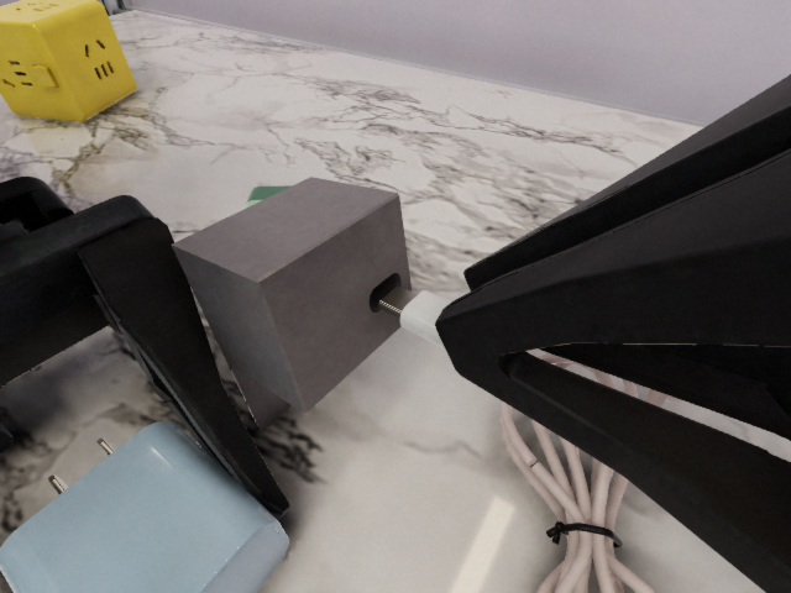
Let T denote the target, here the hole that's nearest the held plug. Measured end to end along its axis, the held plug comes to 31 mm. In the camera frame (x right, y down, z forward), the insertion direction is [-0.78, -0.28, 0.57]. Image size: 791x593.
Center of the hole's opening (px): (385, 292)
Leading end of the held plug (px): (388, 296)
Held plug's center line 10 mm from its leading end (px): (423, 312)
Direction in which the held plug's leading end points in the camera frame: [-0.79, -0.36, 0.49]
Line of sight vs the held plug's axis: 60°
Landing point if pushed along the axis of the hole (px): (385, 295)
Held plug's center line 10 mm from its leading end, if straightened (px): (422, 309)
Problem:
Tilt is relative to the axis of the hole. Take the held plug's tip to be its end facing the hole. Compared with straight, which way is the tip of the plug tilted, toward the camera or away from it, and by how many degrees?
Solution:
Toward the camera, 5°
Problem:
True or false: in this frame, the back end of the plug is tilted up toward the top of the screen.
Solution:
False
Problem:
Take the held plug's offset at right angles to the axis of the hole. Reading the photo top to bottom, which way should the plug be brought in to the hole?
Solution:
Toward the top
